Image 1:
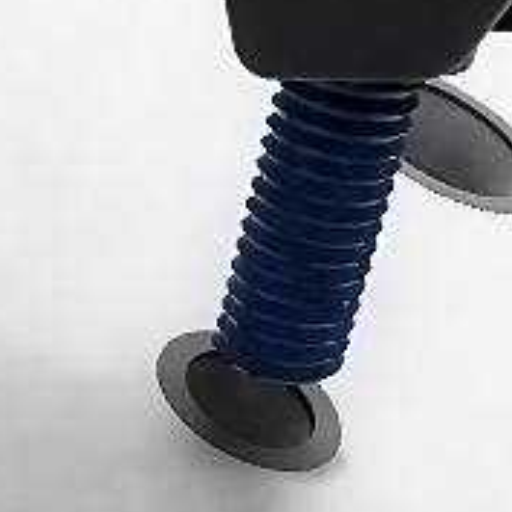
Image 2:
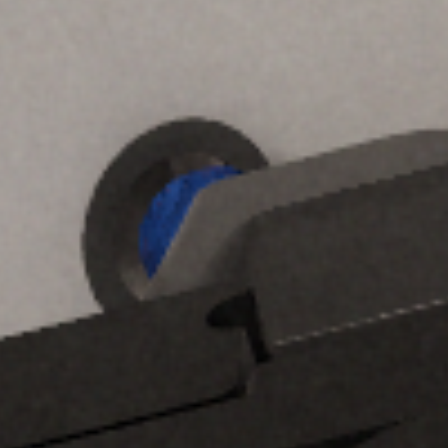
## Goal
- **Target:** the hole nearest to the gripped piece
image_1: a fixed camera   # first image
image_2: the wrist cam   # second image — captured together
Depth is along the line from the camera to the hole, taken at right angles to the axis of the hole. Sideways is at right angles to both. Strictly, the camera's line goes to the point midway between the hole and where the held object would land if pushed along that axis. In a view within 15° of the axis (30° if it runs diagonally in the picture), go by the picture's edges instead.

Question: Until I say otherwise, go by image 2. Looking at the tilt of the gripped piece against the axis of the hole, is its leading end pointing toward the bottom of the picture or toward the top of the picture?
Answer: Up
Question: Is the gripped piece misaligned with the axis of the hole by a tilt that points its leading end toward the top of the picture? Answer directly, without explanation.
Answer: Yes
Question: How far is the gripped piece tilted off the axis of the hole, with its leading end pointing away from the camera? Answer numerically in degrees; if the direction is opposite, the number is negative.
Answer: +13
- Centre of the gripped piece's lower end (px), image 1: [276, 356]
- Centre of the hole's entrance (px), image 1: [251, 398]
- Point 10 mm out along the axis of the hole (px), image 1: [320, 276]
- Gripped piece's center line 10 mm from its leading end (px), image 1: [316, 206]
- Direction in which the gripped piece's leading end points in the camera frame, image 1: [-0.25, 0.84, 0.48]
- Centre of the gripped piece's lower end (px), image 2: [212, 236]
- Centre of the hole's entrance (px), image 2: [184, 231]
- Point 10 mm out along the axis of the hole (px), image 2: [275, 267]
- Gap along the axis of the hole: 3 mm
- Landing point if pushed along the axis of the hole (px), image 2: [182, 225]
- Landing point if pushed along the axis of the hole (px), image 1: [254, 395]
